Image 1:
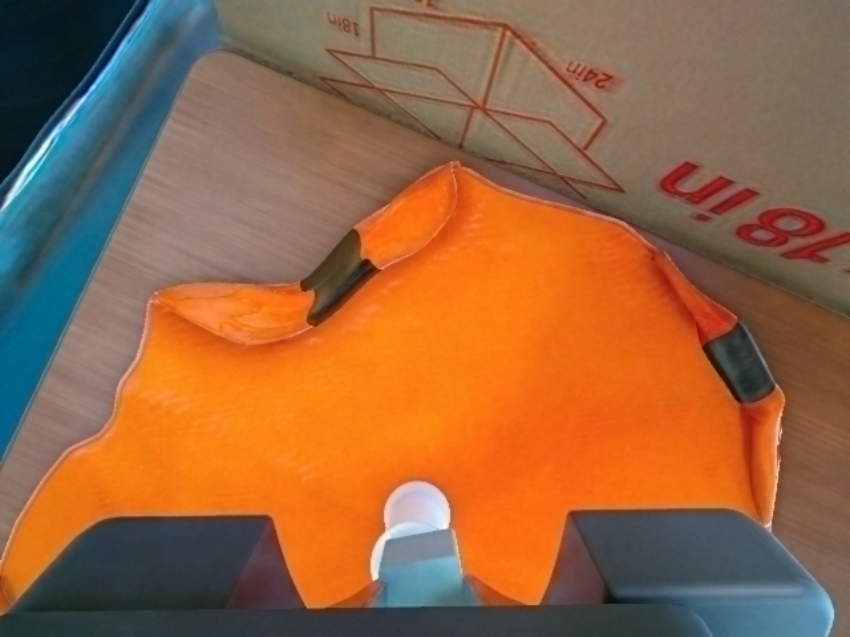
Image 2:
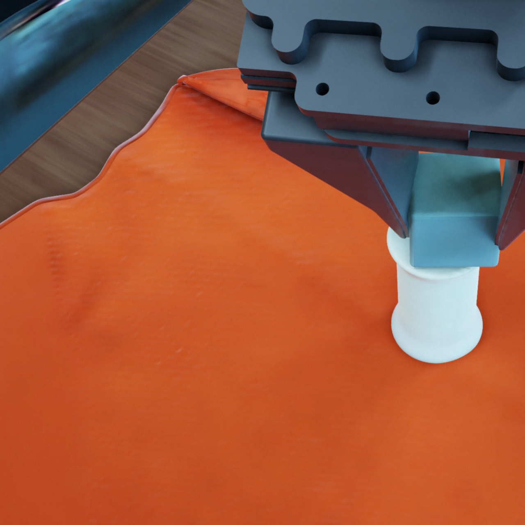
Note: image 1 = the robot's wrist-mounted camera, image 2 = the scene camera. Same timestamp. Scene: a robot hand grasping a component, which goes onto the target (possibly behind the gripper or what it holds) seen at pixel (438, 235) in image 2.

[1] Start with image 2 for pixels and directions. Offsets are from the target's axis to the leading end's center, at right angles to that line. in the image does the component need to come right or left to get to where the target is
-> left

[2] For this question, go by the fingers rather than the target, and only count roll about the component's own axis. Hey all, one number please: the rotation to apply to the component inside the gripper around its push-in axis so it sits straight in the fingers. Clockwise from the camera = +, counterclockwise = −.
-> 9°
